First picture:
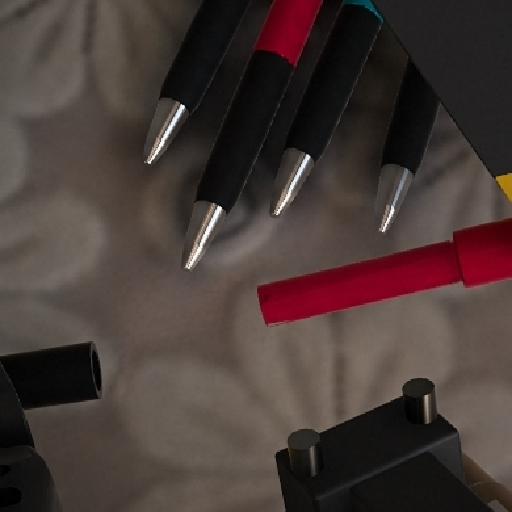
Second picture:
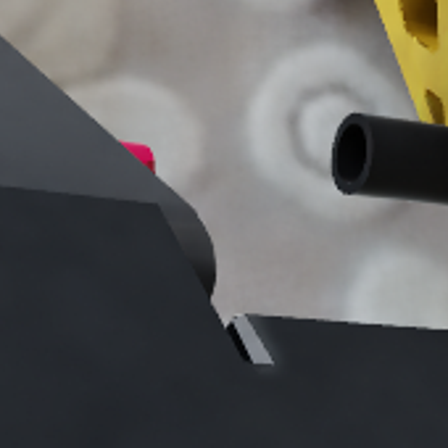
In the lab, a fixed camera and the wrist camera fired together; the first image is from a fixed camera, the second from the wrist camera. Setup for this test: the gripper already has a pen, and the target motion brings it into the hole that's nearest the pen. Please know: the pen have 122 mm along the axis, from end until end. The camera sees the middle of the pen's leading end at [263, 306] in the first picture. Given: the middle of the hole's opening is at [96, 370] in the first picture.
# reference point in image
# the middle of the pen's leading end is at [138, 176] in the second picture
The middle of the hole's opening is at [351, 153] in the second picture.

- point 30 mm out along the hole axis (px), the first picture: [266, 344]
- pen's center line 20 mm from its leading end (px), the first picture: [374, 280]
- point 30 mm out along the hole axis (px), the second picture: [137, 125]
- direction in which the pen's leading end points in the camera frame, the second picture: [0.85, 0.21, 0.48]
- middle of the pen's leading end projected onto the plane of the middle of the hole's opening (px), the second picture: [360, 201]
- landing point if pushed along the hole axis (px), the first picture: [91, 332]

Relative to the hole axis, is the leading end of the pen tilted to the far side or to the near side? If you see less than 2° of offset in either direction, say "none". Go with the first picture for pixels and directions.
far side

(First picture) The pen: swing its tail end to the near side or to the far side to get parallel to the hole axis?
far side

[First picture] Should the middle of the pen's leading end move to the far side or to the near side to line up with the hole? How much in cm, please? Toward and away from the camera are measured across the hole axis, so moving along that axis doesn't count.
near side, 0.1 cm

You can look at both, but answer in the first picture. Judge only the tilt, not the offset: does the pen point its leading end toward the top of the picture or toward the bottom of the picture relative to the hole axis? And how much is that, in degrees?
down, 4°

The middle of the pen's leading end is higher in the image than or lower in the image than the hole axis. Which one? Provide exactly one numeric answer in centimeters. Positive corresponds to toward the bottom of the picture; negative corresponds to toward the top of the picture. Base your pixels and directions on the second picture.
0.6

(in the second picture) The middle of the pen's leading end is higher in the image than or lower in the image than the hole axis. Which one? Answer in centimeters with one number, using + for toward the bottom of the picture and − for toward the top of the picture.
0.6
